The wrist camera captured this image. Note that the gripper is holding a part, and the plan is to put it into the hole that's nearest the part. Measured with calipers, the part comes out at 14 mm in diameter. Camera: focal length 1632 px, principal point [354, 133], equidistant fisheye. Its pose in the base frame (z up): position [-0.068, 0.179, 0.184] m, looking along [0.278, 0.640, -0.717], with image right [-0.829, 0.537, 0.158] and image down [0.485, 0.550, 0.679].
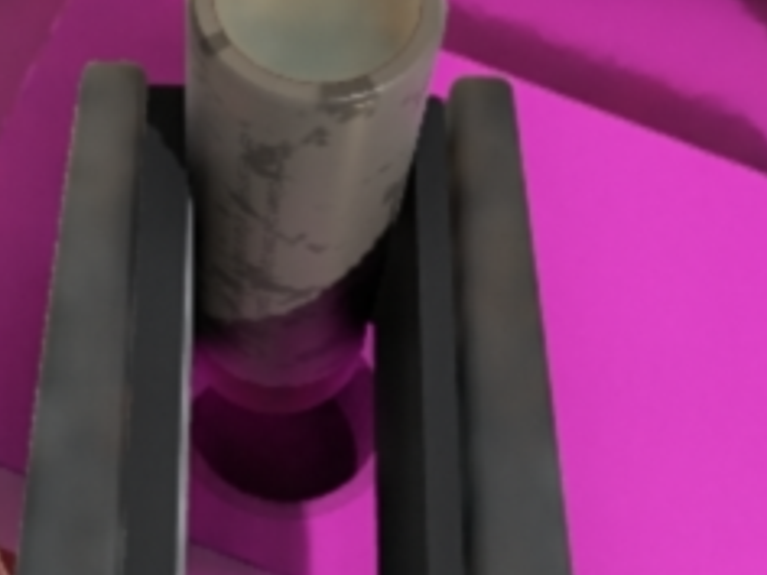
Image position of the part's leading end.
[275, 338]
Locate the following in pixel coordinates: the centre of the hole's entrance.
[284, 407]
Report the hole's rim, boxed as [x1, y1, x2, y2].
[185, 315, 382, 502]
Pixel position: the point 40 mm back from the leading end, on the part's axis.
[305, 88]
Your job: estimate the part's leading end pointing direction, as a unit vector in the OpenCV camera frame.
[-0.09, 0.48, 0.87]
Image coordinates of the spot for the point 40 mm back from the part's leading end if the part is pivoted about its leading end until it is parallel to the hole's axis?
[355, 97]
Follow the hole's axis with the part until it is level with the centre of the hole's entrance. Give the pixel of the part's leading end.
[259, 385]
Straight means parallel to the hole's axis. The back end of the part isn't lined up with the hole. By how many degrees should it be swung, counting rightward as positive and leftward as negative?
+4°
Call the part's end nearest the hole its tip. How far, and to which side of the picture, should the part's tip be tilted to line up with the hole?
4° to the left
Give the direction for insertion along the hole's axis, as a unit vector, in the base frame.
[0.60, 0.73, -0.33]
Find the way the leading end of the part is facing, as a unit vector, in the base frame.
[0.55, 0.78, -0.31]
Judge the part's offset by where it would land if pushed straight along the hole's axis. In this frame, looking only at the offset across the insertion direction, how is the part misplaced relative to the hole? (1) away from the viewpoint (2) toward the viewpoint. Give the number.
1
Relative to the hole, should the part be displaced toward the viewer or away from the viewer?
Toward the viewer
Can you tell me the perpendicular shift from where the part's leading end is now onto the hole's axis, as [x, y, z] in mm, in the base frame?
[-1.1, 1.8, 2.0]
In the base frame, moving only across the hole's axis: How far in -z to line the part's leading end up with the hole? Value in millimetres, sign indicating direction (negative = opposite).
-2.0
